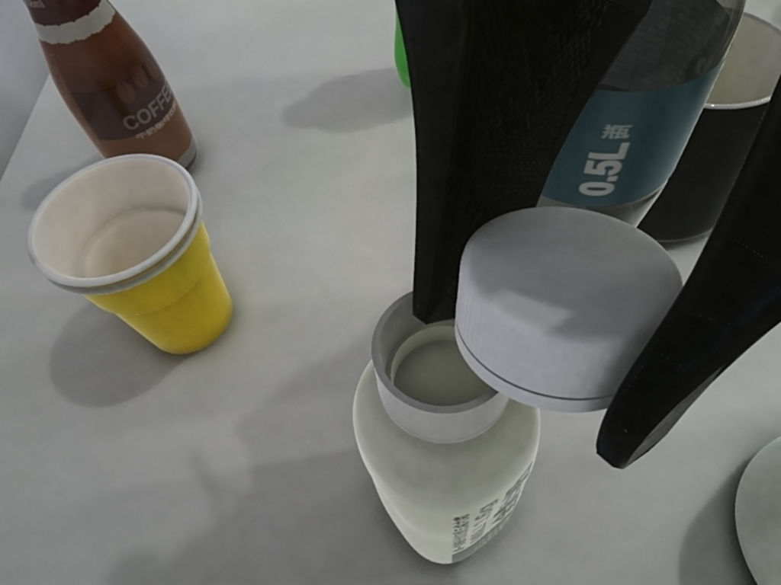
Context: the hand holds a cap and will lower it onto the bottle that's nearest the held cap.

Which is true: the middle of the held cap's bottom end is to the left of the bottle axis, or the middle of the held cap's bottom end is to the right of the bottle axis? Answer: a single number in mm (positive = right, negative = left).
+22
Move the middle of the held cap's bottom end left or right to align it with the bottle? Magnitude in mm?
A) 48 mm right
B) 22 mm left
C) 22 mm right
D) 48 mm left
B
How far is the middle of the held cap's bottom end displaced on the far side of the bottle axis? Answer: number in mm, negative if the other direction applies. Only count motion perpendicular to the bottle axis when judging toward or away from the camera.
-1
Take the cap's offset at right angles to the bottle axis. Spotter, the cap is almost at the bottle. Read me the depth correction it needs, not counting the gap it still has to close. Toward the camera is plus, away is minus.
-1 mm
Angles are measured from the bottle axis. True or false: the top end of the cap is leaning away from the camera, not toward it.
True
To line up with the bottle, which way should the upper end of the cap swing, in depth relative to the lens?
Toward the lens
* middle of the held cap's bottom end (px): (553, 331)
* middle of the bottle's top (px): (443, 344)
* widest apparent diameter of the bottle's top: 146 px
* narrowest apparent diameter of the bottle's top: 129 px
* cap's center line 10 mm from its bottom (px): (561, 294)
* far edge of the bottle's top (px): (454, 284)
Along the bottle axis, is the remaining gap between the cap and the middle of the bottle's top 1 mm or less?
no
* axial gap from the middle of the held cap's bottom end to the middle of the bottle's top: 15 mm
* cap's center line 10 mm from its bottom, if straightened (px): (561, 304)
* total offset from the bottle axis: 22 mm
